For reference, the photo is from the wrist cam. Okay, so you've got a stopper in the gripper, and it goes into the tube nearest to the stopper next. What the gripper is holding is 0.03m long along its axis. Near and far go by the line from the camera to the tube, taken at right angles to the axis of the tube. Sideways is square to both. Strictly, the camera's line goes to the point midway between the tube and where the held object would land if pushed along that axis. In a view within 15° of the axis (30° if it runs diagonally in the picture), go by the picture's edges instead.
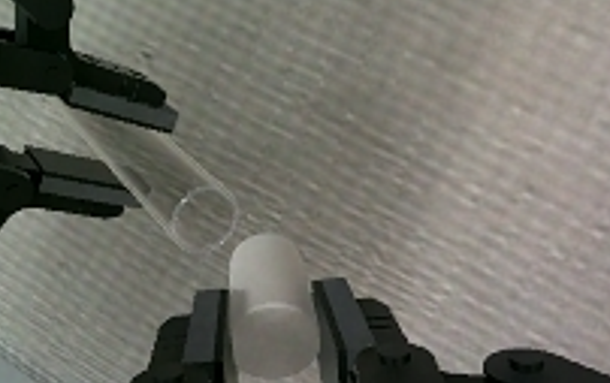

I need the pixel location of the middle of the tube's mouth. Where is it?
(206, 220)
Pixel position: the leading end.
(265, 260)
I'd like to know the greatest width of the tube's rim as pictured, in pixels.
65
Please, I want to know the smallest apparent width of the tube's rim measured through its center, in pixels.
52
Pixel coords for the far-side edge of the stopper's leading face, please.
(284, 284)
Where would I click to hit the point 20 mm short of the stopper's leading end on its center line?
(271, 314)
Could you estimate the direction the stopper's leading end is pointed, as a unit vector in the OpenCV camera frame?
[-0.06, -0.47, 0.88]
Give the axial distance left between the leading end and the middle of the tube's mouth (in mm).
34
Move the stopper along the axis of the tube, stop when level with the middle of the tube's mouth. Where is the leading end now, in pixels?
(204, 202)
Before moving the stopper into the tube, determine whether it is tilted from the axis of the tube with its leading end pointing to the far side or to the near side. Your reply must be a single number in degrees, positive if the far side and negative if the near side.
15
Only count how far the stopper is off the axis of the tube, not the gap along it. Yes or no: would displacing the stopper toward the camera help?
No
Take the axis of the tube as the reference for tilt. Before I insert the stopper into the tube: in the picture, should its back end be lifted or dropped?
Lifted
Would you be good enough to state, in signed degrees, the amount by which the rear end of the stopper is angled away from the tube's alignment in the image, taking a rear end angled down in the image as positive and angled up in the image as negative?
+21°
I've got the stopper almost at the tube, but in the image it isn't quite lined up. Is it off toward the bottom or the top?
top
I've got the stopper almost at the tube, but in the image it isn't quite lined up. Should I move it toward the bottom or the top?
bottom
